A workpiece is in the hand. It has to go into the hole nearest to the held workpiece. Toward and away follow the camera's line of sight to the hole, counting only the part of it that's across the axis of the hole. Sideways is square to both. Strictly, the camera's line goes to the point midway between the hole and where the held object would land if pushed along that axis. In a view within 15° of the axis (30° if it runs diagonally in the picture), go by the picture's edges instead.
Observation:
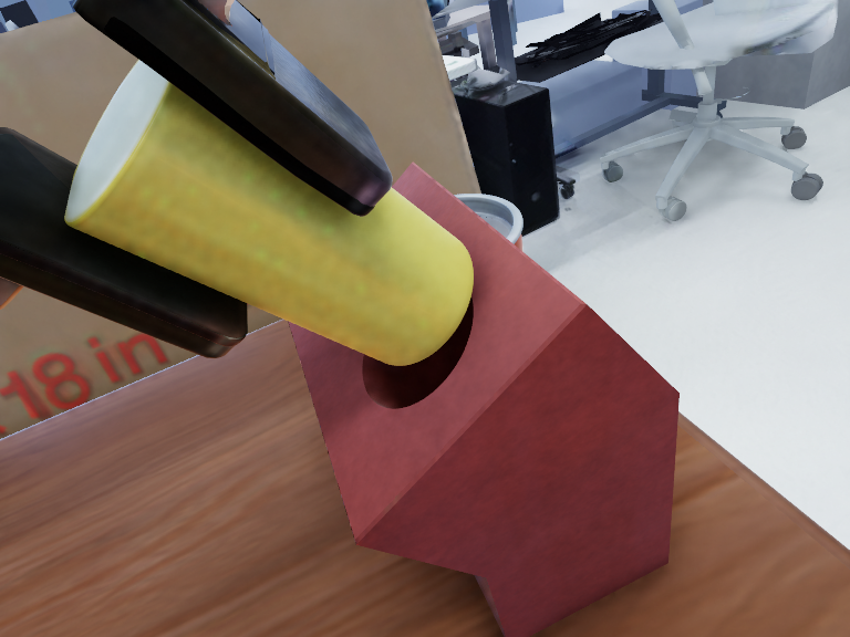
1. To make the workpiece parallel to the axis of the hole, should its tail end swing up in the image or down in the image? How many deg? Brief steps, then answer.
Leading end at (415, 297)
50 mm back along its center line: (187, 162)
If it were straight, that would be at (189, 141)
The difference has a component of 19.8 px down in the image
At about 6.87 px/mm, that's 19.8 / 6.87 = 2.9 mm
Its tail end leans asin(2.9 / 50) = 3° that way, so its leading end points up in the image
=> up, 3°
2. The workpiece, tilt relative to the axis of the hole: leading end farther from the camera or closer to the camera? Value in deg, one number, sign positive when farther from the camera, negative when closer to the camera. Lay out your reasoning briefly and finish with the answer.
If it were straight, the workpiece would be seen about 55° from end-on
It's seen about 48° from end-on
Its tail end leans 55 - 48 = 7° closer to the camera, so its leading end points farther from the camera
=> 7
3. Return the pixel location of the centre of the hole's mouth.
(413, 337)
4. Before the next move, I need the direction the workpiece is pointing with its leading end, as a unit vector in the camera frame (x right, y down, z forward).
[0.63, 0.35, 0.69]
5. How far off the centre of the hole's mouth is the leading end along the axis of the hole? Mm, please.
3.9 mm
